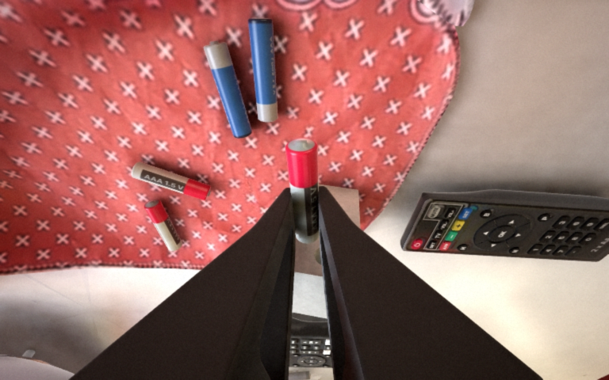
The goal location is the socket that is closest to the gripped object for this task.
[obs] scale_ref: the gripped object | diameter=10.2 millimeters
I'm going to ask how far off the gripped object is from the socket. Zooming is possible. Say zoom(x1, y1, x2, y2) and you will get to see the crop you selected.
zoom(230, 120, 390, 280)
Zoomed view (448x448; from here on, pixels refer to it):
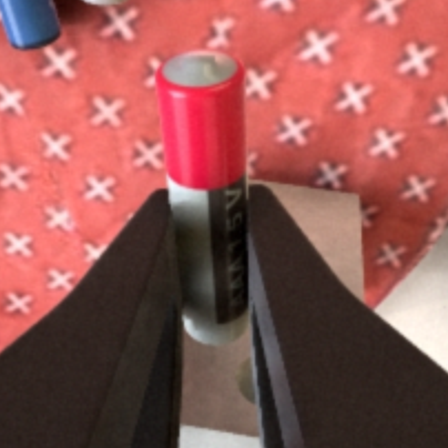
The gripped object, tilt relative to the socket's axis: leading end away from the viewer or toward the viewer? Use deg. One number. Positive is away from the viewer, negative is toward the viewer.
4
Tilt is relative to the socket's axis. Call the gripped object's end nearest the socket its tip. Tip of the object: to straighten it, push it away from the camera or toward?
Toward
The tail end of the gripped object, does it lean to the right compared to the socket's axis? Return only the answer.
no
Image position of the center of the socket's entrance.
(270, 380)
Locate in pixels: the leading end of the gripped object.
(217, 320)
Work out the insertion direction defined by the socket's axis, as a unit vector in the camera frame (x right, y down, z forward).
[-0.07, 0.80, 0.59]
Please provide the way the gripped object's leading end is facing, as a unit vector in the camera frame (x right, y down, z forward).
[0.05, 0.78, 0.63]
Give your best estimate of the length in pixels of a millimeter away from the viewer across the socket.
4.9
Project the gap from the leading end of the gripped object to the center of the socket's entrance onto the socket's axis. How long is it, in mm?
12.1 mm
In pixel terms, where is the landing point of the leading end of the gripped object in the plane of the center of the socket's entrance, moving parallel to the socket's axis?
(211, 371)
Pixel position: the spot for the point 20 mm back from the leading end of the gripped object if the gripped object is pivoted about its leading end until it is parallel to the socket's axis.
(229, 218)
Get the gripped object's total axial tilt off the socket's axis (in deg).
8
